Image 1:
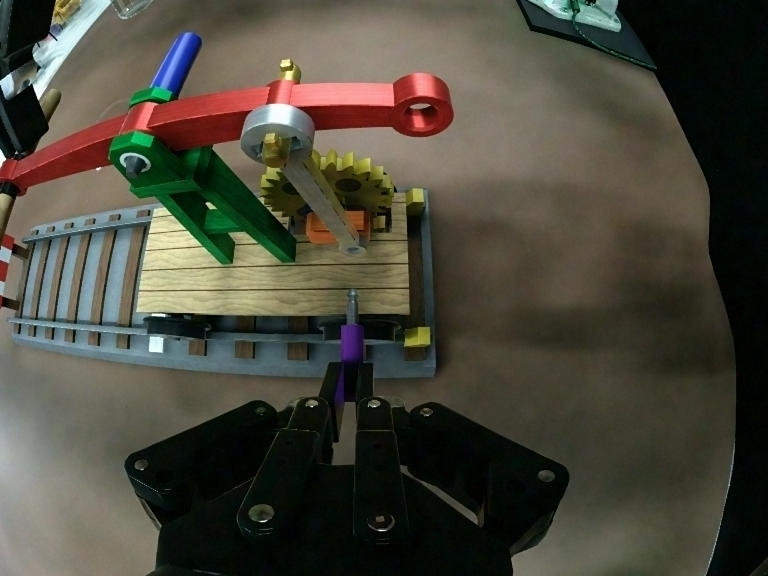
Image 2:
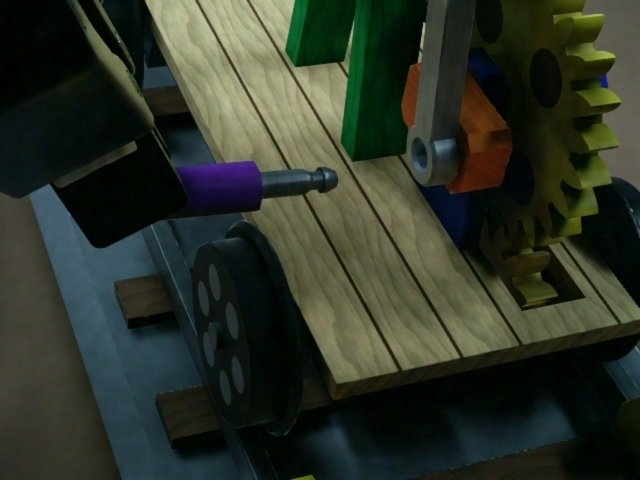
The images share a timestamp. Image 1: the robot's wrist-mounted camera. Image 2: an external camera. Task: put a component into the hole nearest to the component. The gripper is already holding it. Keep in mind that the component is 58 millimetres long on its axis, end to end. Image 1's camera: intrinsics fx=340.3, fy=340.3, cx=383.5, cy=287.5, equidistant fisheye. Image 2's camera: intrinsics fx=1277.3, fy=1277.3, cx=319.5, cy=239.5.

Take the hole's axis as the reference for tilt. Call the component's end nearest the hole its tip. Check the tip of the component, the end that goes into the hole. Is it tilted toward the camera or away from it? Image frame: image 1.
Away from it
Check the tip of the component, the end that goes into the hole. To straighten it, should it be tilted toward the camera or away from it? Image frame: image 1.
Toward the camera
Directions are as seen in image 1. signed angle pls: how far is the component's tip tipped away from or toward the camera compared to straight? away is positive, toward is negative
+5°
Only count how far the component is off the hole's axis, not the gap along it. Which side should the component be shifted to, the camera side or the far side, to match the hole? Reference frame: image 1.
The camera side, 3.1 mm.
